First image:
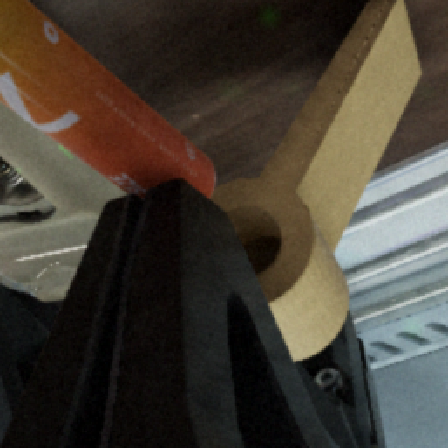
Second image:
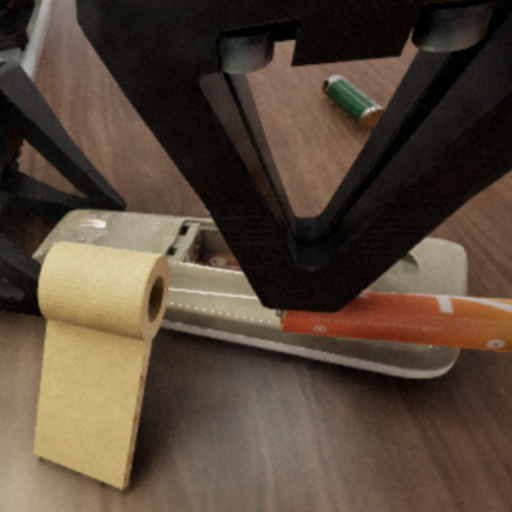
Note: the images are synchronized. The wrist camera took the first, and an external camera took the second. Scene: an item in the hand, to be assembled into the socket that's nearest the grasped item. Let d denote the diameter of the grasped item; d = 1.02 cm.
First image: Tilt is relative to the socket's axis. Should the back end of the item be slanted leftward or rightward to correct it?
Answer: It should be slanted rightward.
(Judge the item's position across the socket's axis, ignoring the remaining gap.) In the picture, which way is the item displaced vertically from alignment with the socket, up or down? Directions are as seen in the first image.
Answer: Down
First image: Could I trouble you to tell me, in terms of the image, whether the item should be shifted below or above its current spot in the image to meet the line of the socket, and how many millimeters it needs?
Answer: Above, 3.7 mm
